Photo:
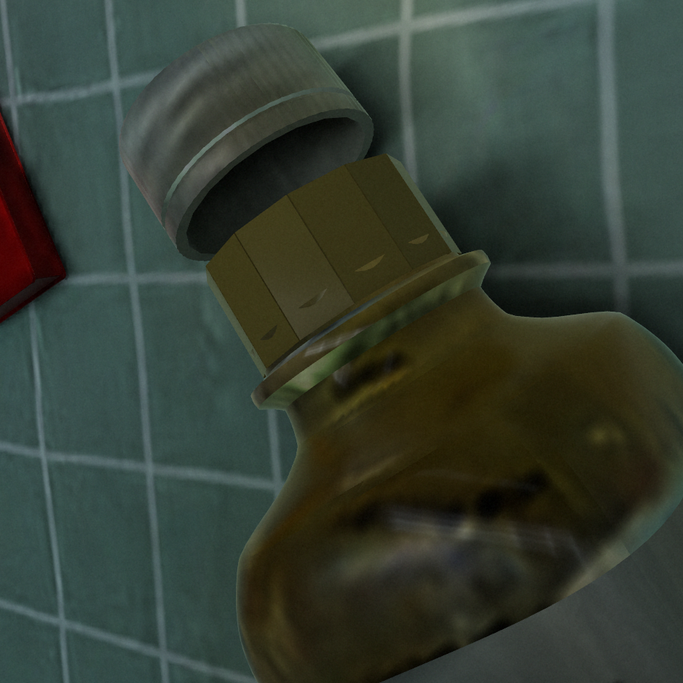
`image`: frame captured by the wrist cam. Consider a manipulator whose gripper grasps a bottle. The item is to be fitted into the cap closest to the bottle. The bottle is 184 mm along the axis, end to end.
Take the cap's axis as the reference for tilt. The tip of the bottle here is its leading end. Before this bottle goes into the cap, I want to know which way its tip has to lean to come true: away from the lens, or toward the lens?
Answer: Away from the lens
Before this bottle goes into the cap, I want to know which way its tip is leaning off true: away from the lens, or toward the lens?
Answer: Toward the lens
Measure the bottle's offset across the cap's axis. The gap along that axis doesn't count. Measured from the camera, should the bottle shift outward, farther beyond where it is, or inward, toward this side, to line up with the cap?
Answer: Outward
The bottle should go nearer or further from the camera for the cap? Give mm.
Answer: Further, 14 mm.
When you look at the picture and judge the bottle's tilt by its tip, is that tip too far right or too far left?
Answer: The tip is too far right.
